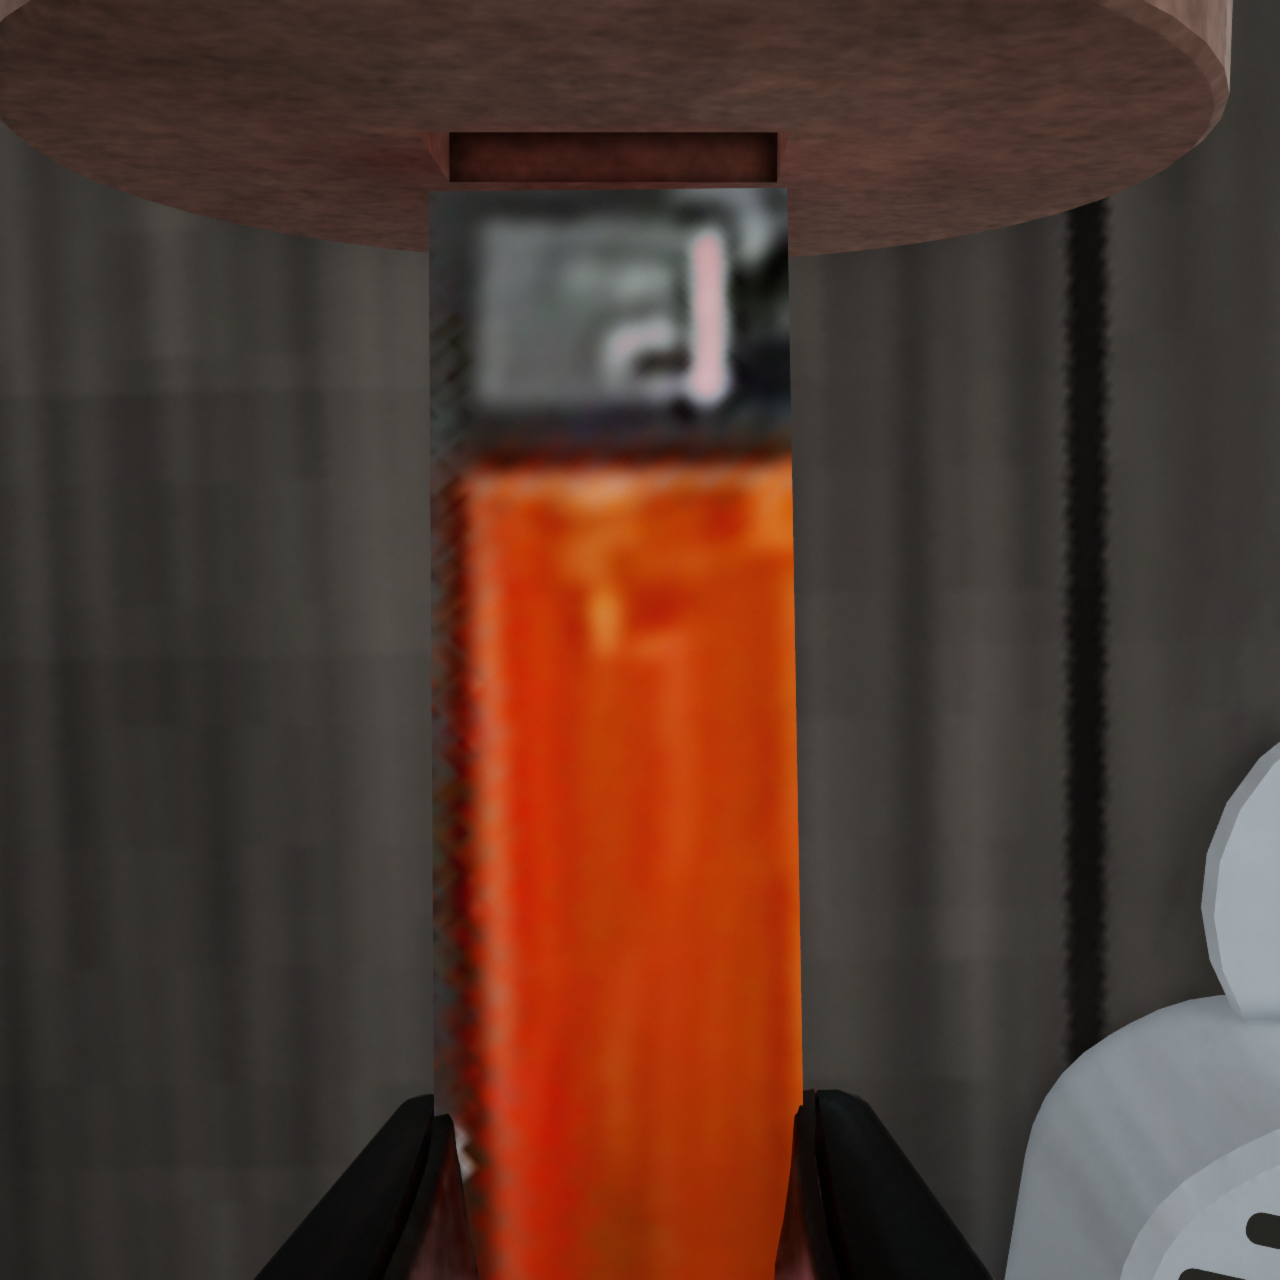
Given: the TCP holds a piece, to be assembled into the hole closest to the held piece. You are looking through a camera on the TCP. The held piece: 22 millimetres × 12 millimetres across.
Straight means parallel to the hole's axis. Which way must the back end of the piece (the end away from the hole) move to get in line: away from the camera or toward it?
Away from the camera
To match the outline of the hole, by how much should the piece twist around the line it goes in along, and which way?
Anticlockwise, 2°.
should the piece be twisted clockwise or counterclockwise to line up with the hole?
counterclockwise
